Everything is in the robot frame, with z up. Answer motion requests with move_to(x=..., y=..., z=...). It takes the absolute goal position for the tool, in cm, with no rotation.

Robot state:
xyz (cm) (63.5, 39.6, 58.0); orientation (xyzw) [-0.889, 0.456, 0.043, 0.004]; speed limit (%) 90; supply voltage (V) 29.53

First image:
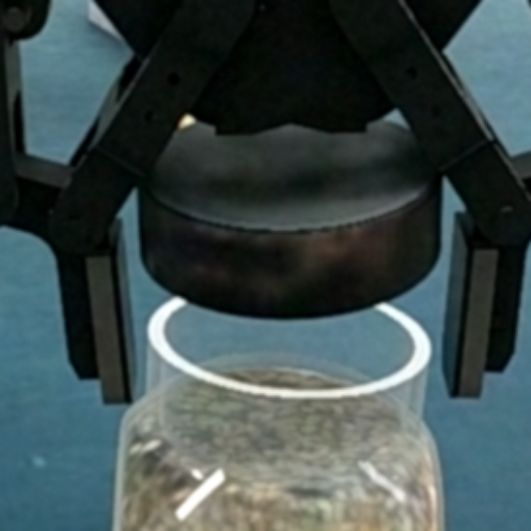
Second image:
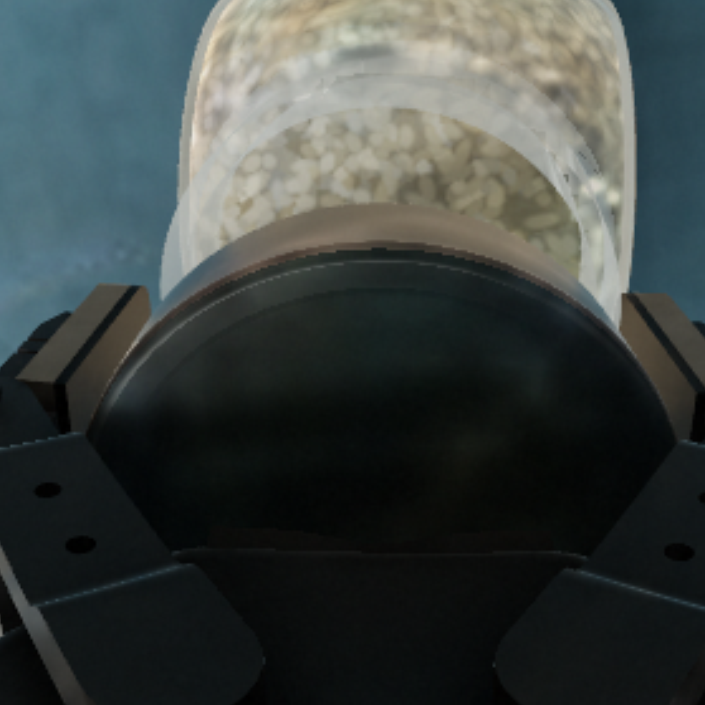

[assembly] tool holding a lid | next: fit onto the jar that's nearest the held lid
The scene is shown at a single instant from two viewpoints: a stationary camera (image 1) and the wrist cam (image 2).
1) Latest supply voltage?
29.53 V
